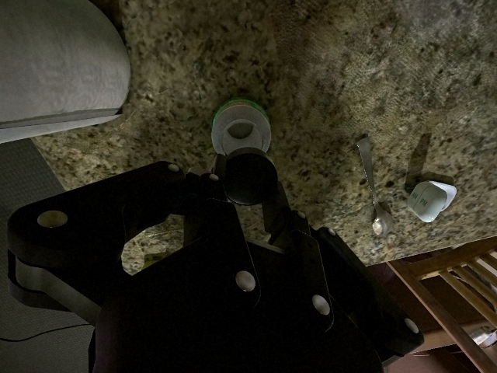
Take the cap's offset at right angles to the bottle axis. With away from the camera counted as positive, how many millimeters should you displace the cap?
-19.8 mm
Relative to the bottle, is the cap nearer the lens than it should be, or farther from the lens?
Farther
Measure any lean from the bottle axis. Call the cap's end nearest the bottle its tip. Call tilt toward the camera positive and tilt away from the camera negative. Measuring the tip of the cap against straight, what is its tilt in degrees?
+6°
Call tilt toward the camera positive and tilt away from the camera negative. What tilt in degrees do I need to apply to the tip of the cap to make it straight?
-6°
